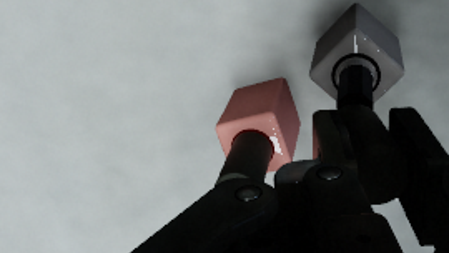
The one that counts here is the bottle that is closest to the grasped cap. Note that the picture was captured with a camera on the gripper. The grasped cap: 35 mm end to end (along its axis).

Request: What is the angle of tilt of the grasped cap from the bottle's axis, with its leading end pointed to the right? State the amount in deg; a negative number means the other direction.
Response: -10

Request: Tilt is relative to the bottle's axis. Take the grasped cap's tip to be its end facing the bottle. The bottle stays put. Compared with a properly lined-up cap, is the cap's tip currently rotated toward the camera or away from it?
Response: The tip is rotated 6° away from the camera.
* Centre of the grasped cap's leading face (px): (353, 130)
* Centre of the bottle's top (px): (354, 110)
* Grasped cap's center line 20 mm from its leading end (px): (366, 154)
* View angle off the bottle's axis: 24 deg
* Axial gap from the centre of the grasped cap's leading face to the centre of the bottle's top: 15.6 mm
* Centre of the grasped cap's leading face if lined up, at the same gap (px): (354, 130)
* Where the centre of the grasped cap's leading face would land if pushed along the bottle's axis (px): (354, 109)
